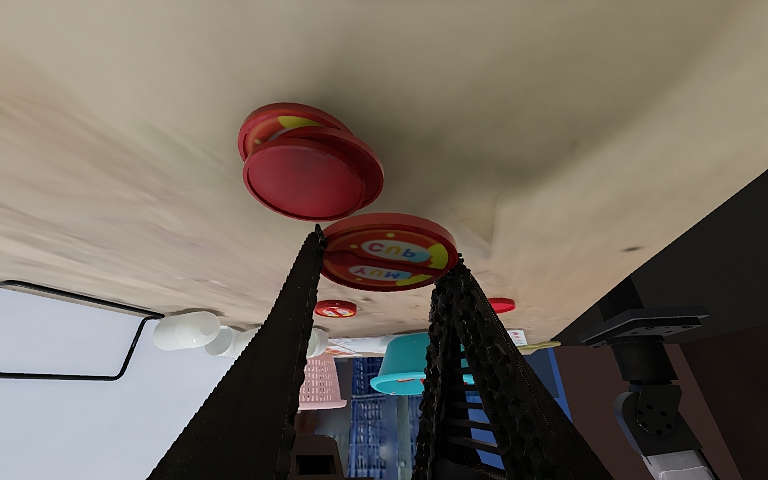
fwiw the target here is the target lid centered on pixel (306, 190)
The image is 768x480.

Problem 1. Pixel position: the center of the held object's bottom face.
[384, 255]

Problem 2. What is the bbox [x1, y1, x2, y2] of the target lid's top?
[242, 145, 365, 221]

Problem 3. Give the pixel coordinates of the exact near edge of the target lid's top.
[301, 146]

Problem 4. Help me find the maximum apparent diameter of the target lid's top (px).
124

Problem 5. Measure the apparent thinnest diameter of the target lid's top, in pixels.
72

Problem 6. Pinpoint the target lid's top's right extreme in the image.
[364, 197]

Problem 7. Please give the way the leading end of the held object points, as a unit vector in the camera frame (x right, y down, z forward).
[0.00, -0.85, 0.53]

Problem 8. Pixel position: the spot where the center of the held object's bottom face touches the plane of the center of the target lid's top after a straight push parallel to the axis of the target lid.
[385, 183]

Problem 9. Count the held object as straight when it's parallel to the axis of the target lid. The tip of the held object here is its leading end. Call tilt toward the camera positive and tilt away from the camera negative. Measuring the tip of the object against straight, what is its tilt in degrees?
-3.4°

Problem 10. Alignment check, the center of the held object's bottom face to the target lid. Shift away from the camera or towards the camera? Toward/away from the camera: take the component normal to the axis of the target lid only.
away

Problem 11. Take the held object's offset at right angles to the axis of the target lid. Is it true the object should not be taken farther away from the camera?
No
